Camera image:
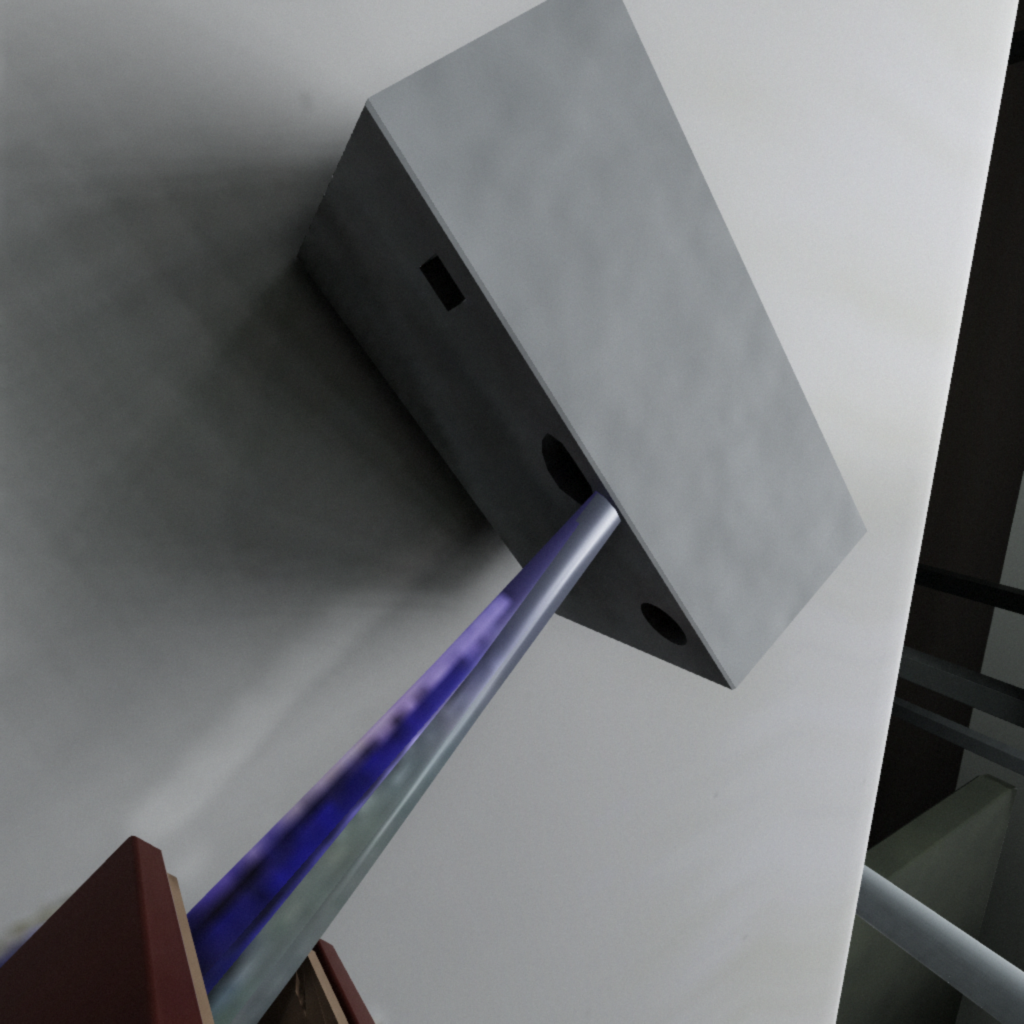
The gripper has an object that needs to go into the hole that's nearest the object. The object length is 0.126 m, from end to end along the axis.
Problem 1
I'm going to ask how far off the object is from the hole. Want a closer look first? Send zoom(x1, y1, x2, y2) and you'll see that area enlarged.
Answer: zoom(470, 360, 810, 700)
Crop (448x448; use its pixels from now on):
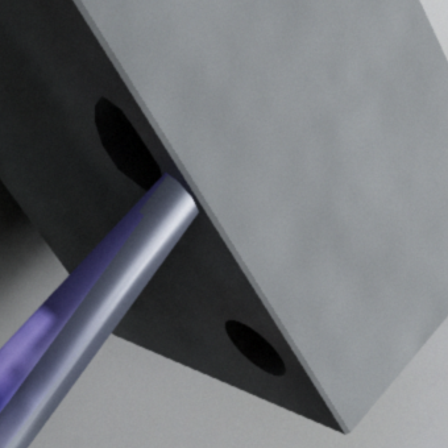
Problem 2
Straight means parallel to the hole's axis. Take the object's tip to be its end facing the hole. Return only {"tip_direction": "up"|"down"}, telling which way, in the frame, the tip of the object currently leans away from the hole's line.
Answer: {"tip_direction": "up"}
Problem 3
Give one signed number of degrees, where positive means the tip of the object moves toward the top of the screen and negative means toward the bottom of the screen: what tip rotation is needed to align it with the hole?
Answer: -5.4
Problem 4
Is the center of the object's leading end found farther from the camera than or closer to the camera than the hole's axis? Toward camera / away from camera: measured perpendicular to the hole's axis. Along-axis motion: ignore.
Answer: closer
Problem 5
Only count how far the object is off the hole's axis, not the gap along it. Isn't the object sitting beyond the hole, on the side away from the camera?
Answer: No
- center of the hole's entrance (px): (125,149)
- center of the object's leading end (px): (181,194)
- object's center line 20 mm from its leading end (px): (46,352)
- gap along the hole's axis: 1.2 mm
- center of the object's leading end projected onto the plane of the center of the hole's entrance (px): (189,186)
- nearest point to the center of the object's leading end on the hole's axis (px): (117,156)
